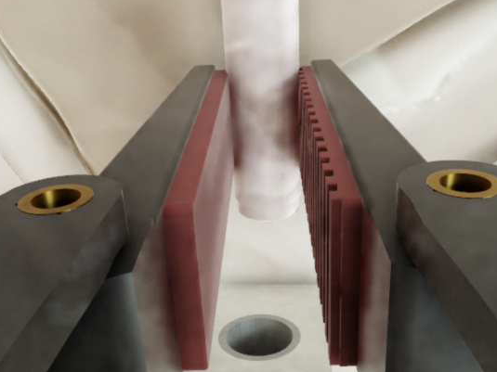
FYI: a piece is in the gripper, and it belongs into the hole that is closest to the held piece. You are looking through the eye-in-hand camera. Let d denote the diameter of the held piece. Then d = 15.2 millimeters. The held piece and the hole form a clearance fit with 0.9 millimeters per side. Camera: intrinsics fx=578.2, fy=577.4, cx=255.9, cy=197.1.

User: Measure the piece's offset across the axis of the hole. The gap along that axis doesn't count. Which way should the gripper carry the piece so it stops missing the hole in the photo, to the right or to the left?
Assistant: It should carry it to the left.
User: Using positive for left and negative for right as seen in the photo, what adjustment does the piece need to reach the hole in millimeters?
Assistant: +3 mm
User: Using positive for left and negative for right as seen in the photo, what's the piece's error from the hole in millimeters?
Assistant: -3 mm
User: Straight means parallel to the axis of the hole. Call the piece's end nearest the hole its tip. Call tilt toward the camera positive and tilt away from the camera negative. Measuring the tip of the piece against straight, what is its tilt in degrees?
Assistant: -5.7°
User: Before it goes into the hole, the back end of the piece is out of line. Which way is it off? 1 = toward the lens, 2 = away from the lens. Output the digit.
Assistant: 1
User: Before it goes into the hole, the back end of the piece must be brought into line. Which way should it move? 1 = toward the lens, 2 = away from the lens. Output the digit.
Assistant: 2
